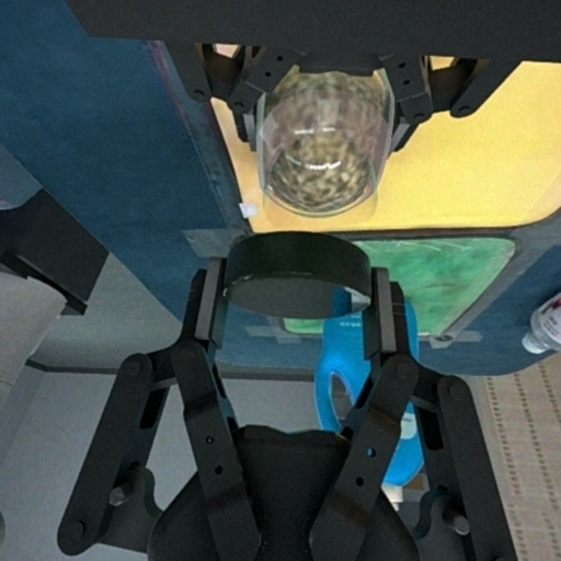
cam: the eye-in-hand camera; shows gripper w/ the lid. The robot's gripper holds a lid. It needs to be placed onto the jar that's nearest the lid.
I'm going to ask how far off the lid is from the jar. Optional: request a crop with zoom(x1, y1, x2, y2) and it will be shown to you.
zoom(180, 160, 390, 370)
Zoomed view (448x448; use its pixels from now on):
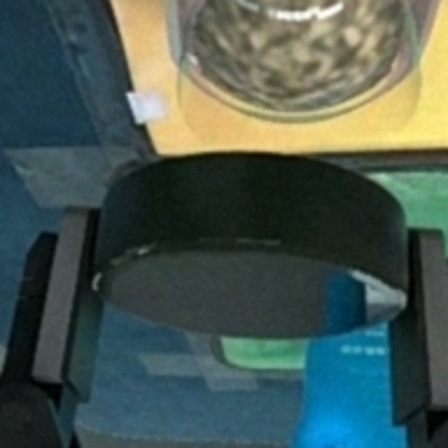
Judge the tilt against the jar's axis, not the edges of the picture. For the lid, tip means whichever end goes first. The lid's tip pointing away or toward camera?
toward
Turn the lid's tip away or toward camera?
away
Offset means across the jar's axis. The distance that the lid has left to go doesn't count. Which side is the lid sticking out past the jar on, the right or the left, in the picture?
left
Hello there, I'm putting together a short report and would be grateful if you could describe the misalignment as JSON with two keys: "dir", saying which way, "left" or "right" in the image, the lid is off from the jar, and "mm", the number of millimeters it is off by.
{"dir": "left", "mm": 9}
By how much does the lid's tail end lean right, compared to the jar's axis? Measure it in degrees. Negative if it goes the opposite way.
-1
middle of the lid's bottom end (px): (251, 224)
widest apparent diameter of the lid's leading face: 305 px
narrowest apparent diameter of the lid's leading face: 124 px
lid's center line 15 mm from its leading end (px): (247, 289)
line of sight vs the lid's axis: 66°
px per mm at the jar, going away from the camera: 3.0
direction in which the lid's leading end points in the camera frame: [0.07, -0.93, 0.35]
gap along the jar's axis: 49 mm
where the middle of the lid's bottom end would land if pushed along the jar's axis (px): (259, 66)
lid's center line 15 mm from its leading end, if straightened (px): (248, 284)
